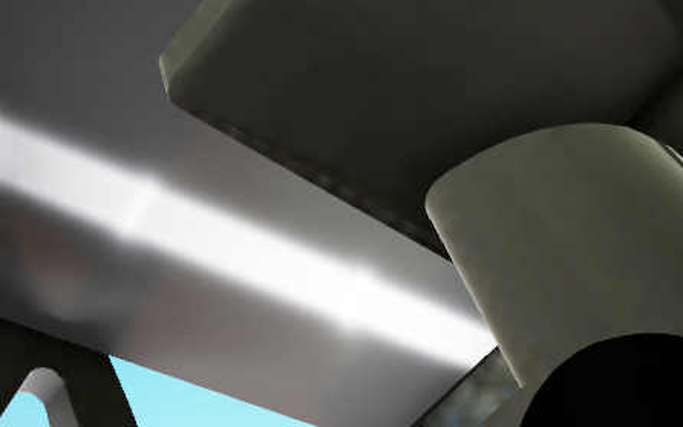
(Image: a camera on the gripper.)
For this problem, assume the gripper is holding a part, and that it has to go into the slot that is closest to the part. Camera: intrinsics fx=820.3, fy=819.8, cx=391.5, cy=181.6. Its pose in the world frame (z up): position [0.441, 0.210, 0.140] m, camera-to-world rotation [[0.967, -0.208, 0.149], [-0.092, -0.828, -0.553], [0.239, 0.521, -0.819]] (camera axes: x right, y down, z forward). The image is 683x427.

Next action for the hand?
Tilt the part's tail end 4° farther from the camera, pivoting on its leading end. Then push it straight in.

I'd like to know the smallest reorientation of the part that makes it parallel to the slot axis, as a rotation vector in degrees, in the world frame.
[-3, -3, 0]

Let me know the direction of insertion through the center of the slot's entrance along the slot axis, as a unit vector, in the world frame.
[0.68, -0.73, 0.00]

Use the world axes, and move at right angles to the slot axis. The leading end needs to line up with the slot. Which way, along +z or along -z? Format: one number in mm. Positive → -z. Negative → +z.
0.2

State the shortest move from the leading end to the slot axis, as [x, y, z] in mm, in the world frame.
[0.0, 0.0, -0.2]

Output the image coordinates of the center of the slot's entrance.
(495, 329)

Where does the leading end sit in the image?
(494, 329)

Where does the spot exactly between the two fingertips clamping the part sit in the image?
(175, 150)

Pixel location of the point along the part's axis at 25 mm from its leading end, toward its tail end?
(405, 283)

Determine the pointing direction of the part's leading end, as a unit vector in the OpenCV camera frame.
[0.70, 0.43, 0.56]

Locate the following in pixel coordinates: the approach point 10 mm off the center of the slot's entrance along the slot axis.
(460, 309)

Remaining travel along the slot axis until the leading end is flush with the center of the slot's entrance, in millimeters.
0.3 mm

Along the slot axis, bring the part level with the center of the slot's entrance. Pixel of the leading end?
(496, 329)

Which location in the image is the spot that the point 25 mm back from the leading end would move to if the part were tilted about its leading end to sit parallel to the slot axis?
(402, 277)

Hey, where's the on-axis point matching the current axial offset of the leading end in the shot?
(494, 328)

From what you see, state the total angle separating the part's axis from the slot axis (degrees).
4

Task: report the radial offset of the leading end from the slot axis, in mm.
0.2
